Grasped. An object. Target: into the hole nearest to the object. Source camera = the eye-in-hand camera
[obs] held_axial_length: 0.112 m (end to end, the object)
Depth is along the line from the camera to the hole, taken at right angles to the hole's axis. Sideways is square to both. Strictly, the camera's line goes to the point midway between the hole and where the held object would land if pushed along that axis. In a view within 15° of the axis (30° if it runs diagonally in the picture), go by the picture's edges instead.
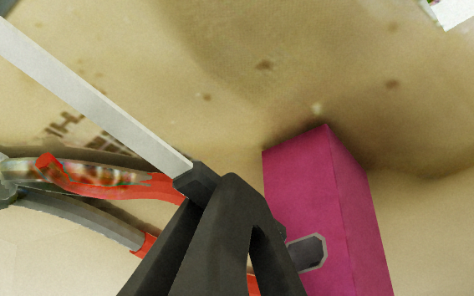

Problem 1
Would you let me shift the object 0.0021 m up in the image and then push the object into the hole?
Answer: No. Swing the object's rear end 2.9° up in the image and 4.0° toward the camera, pivoting on its leading end. Then make that move, and push it straight in.
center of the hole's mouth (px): [303, 254]
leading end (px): [275, 240]
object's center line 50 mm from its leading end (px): [146, 144]
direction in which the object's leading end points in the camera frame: [0.65, 0.54, 0.54]
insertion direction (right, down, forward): [0.58, 0.56, 0.59]
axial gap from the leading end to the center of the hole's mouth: 0.0133 m
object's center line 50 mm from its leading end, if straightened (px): [159, 141]
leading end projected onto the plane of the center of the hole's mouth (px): [299, 260]
